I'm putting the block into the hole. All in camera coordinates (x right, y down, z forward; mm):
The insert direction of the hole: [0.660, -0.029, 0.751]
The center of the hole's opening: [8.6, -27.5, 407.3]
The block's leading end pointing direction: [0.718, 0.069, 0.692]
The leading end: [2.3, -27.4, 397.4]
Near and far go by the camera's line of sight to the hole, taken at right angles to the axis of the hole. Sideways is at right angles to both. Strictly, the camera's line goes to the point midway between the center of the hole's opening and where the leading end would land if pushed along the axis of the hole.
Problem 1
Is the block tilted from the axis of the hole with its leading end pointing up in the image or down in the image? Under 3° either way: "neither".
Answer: down
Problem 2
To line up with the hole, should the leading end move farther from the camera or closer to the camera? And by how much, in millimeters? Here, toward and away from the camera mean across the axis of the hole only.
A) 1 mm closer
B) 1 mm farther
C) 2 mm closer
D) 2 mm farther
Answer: D
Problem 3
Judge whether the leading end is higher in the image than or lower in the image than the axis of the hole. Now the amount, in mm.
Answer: 0 mm
